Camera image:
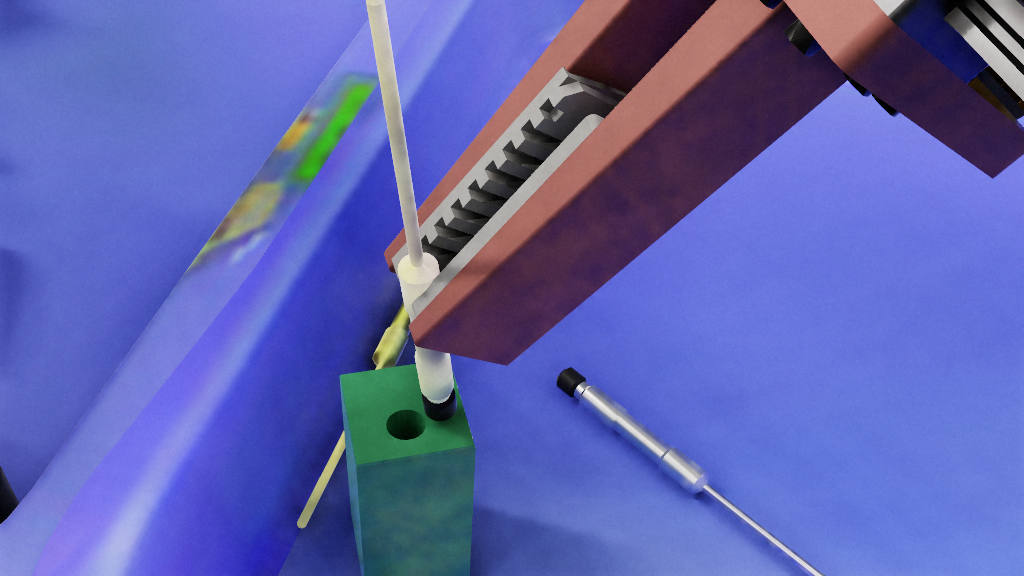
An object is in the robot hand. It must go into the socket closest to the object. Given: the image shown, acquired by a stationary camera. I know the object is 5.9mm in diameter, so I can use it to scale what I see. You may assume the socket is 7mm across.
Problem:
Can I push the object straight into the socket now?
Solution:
Not yet. Tilt the object's rear end 5° to the right and 12° away from the viewer, pivoting on its leading end. Shift the object 6 mm to the left and 3 mm toward the viewer. Then slide it straight in.
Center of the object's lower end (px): [440, 408]
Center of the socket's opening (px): [406, 424]
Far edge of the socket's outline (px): [406, 409]
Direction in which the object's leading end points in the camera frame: [0.02, 0.59, 0.81]
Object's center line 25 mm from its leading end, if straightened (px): [442, 305]
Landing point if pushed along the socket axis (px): [440, 412]
